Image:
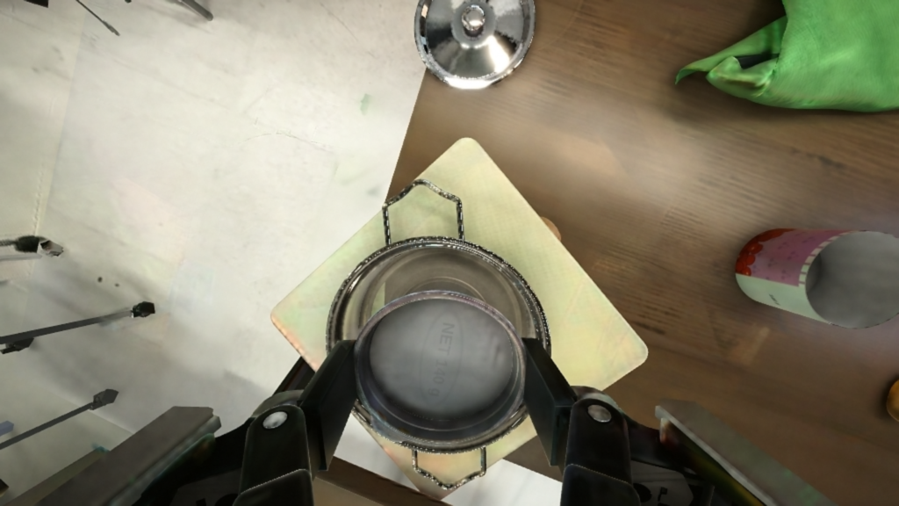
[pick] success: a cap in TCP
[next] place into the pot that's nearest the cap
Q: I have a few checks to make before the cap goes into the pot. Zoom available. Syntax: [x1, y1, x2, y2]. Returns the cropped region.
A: [230, 56, 680, 506]
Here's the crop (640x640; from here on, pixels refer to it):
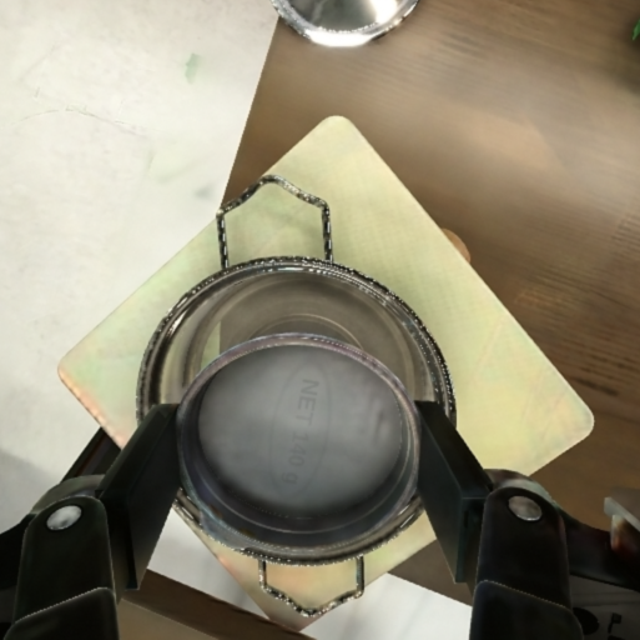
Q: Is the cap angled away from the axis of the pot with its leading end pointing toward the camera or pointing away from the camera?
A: toward
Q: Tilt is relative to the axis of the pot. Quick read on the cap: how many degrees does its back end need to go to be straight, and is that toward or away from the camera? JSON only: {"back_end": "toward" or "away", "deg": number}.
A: {"back_end": "toward", "deg": 7}
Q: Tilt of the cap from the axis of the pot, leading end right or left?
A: left
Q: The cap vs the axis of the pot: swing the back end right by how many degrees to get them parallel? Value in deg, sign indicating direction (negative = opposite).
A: -6
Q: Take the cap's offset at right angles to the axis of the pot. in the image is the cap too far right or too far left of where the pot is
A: too far right
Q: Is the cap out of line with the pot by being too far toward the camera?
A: Yes
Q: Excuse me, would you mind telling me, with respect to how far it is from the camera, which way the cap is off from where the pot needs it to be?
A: Too near the camera
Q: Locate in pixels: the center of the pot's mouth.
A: (289, 417)
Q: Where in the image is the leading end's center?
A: (299, 433)
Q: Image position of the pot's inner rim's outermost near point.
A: (335, 268)
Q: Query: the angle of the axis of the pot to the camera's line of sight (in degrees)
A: 26 deg
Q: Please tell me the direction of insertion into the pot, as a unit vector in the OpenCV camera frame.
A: [0.10, -0.12, 0.99]
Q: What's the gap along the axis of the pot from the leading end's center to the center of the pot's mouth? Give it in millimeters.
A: 10.0 mm
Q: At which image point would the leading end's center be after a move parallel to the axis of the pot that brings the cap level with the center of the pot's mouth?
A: (303, 417)
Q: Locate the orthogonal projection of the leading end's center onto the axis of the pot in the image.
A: (284, 433)
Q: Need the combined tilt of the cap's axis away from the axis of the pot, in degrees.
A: 9 deg
